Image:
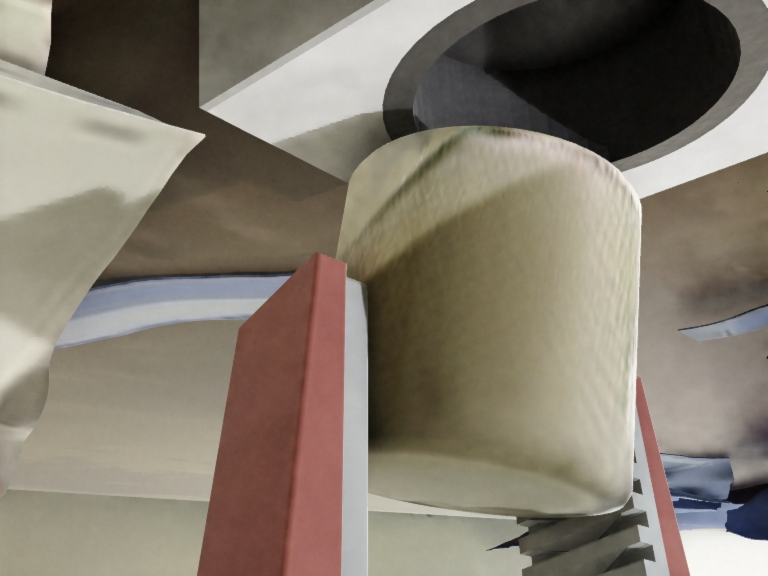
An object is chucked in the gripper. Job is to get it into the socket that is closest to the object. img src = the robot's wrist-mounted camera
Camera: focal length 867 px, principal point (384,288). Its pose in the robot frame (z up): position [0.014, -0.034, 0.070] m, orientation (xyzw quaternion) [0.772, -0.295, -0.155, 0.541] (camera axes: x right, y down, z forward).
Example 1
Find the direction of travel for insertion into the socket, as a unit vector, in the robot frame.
[0.00, 0.00, -1.00]
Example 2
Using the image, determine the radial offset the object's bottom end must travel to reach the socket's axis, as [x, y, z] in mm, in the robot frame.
[15.2, 4.3, 0.0]
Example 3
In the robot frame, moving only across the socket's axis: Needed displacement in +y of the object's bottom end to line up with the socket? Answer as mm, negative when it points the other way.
+4
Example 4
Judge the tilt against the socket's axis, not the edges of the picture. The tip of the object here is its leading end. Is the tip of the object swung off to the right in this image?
Yes.
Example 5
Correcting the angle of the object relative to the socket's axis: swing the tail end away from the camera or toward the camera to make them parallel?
away
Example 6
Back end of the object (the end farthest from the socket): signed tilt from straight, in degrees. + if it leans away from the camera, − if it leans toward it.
-4°
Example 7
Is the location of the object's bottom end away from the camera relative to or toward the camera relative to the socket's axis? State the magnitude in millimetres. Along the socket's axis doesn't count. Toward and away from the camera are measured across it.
away, 10 mm
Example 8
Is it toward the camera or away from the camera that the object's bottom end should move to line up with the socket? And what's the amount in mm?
toward, 10 mm
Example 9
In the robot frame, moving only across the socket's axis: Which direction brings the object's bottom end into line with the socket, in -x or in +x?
+x
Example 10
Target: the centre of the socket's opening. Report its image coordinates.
(572,96)
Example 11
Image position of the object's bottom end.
(491,201)
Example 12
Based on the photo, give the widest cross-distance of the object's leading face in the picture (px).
291 px
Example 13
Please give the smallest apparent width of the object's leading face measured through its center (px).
141 px
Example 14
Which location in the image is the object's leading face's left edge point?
(354,200)
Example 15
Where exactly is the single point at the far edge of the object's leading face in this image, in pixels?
(506,262)
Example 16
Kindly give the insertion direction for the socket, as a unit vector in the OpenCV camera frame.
[-0.08, -0.93, 0.37]
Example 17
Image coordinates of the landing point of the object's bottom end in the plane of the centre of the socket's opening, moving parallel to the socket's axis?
(485,156)
